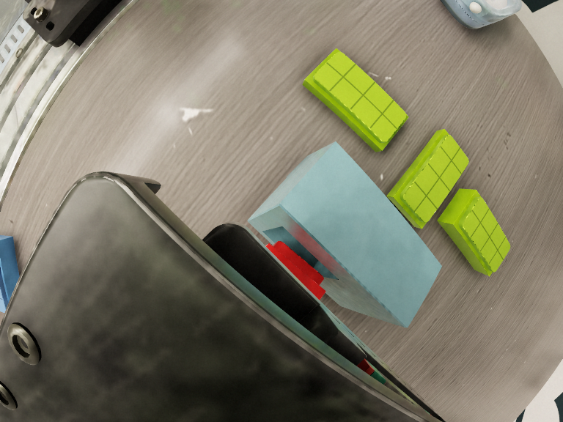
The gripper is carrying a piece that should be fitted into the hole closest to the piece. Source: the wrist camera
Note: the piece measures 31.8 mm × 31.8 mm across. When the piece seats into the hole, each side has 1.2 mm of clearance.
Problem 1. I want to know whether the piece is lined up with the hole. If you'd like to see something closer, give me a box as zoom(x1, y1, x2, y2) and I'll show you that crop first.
zoom(230, 170, 400, 340)
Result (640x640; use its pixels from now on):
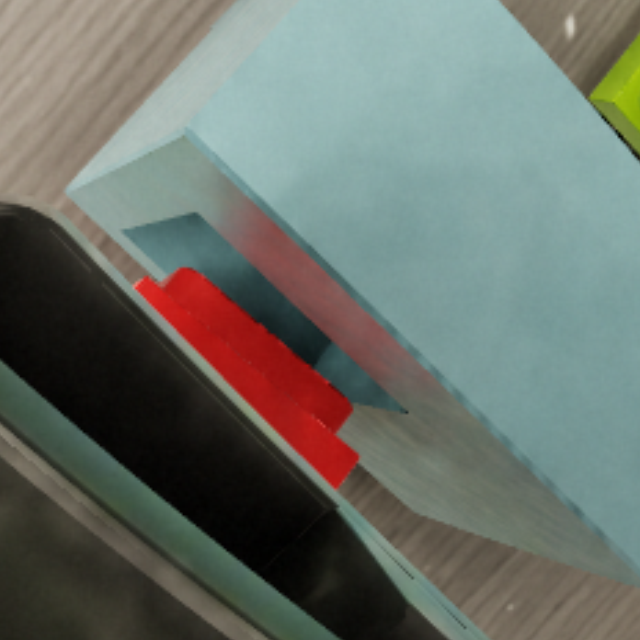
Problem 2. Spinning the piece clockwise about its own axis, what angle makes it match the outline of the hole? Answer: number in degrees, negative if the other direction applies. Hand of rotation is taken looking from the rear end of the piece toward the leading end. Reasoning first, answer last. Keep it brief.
Across its leading end, its midline runs from (166, 276) to (325, 411)
Matched to the hole, that would run from (170, 274) to (319, 410)
So it's rolled about 9° counterclockwise
Answer: 9
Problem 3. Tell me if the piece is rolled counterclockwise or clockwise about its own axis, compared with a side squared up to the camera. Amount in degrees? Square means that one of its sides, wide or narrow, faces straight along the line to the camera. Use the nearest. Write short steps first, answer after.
Across its leading end, its midline runs from (166, 276) to (325, 411)
Square to the camera, that would run from (164, 279) to (329, 409)
So it's rolled about 9° clockwise
Answer: Clockwise, 9°
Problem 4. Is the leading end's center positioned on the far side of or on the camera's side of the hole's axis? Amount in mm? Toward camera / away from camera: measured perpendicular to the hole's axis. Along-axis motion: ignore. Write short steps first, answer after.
Leading end at (246, 344), hole at (252, 315)
Gap along the axis ≈ 2.9 mm
Pushed straight in, it lands at (261, 327)
Its miss has a component of 3.8 px away from the camera
Scale that way ≈ 1.76 px/mm
Offset = 3.8 / 1.76 = 2.2 mm
Answer: Far side, 2.2 mm
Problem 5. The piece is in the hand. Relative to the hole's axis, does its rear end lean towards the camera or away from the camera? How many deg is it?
Towards, 2°
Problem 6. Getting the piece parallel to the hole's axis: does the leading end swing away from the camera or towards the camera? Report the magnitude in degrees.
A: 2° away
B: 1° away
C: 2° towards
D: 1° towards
C
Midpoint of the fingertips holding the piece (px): (72, 526)
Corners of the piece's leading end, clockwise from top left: (148, 289), (188, 259), (363, 408), (293, 412)
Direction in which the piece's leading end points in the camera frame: [0.62, -0.71, 0.33]
